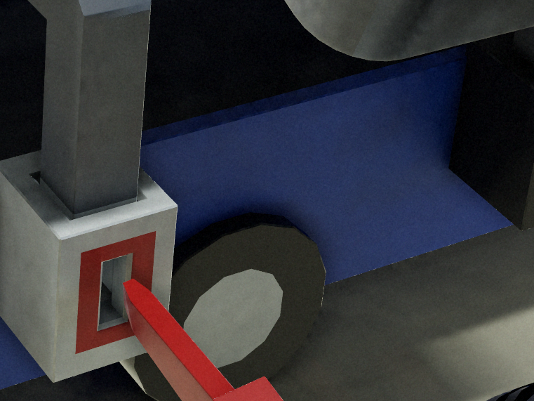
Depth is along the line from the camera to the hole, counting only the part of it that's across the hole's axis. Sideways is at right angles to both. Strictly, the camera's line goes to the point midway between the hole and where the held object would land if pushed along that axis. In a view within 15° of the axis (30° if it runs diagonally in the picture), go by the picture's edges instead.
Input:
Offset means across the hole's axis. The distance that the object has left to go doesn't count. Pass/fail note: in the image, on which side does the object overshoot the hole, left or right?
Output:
Right
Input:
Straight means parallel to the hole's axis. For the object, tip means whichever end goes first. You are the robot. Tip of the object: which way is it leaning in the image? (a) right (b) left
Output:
a
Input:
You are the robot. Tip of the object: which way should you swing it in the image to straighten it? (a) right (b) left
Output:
b
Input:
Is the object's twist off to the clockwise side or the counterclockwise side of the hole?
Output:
counterclockwise
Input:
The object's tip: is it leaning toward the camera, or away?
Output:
toward
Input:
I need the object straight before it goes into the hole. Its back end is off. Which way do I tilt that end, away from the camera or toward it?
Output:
Toward the camera.
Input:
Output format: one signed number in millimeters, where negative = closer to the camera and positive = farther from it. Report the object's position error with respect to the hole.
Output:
-2.0
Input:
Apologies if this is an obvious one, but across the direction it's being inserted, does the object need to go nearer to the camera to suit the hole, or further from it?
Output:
further
